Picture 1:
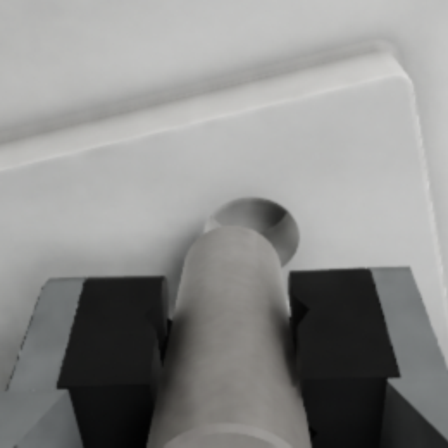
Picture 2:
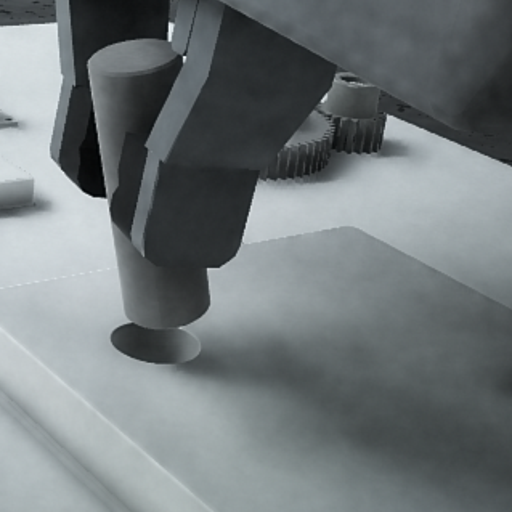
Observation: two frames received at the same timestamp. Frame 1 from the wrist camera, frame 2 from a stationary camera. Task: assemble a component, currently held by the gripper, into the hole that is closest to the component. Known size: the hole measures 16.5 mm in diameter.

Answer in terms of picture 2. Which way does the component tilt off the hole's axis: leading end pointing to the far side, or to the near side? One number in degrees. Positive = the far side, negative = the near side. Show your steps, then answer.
If it were straight, the component would be seen about 65° from end-on
It's seen about 59° from end-on
Its tail end leans 65 - 59 = 6° to the near side, so its leading end points to the far side
=> 6
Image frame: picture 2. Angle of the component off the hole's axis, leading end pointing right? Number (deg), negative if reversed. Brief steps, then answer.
Leading end at (167, 307)
30 mm back along its center line: (148, 160)
If it were straight, that would be at (188, 153)
The difference has a component of 38.6 px left
At about 5.77 px/mm, that's 38.6 / 5.77 = 6.7 mm
Its tail end leans asin(6.7 / 30) = 13° that way, so its leading end points right
=> 13
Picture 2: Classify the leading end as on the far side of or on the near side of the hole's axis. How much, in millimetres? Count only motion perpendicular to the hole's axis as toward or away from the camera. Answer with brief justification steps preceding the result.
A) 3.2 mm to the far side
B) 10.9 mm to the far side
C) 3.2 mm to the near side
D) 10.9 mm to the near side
Picture 2: leading end at (167, 307), hole at (155, 341)
Picture 1: leading end at (232, 271), hole at (251, 239)
Let g be the gap along the axis, d the offset away from picture 2's camera, and s the offset to the right in picture 2
s ≈ 1.3 mm
In picture 2 it looks 6.5 mm out along the axis: 0.89 g + 0.45 d = 6.5
In picture 1 it looks -3.4 mm across the axis (right is positive): 0.88 d - 0.47 s = -3.4
Solving: g = 8.9 mm, d = -3.2 mm
=> C
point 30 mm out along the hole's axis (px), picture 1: (258, 374)
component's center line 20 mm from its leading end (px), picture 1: (231, 334)
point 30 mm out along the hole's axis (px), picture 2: (175, 193)
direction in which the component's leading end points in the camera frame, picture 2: [0.15, 0.88, 0.46]
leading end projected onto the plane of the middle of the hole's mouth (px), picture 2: (161, 350)
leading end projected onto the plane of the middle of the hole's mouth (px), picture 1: (231, 238)
